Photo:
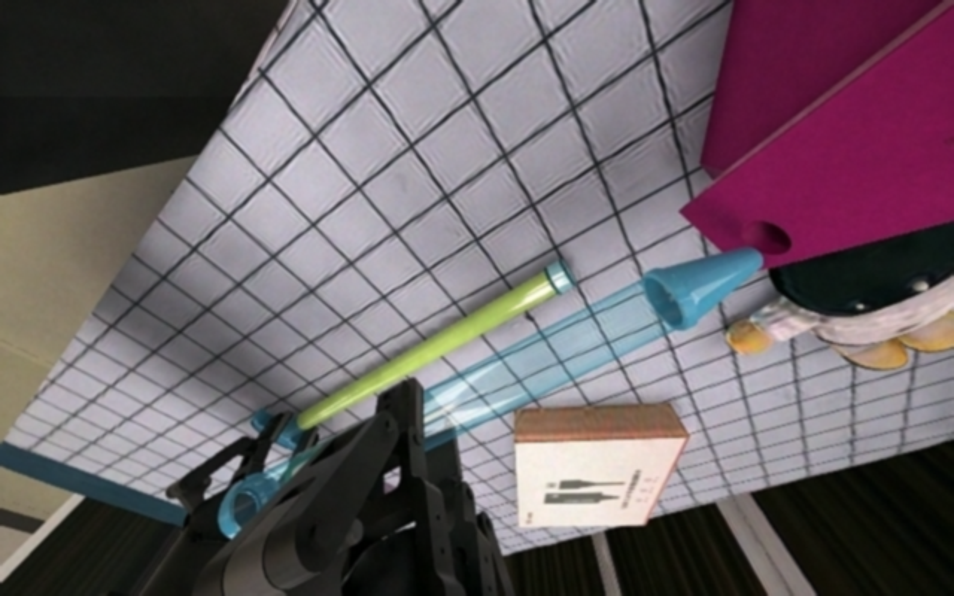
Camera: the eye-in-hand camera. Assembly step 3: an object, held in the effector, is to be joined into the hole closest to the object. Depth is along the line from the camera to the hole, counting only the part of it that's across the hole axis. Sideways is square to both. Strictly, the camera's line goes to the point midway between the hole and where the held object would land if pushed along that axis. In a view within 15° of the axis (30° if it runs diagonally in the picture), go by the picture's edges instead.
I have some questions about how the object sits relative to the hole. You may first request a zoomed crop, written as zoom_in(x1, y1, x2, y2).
zoom_in(610, 170, 830, 390)
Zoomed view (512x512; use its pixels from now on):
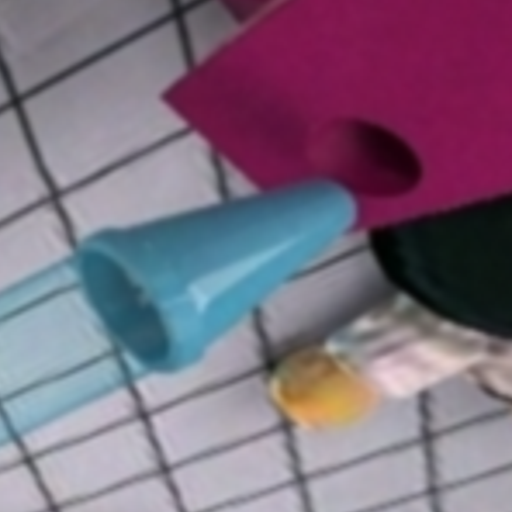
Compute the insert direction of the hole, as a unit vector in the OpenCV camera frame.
[0.76, -0.65, -0.02]
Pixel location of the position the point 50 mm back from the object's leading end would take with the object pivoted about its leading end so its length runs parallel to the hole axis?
[146, 360]
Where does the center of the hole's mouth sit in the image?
[360, 158]
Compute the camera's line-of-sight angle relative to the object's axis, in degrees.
56 degrees
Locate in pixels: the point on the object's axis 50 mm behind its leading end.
[104, 315]
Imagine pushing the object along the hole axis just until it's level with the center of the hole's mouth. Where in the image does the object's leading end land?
[372, 168]
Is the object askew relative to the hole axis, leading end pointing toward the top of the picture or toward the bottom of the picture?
Down
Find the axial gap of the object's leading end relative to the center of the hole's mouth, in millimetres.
10.3 mm
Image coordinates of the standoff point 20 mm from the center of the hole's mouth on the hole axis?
[285, 222]
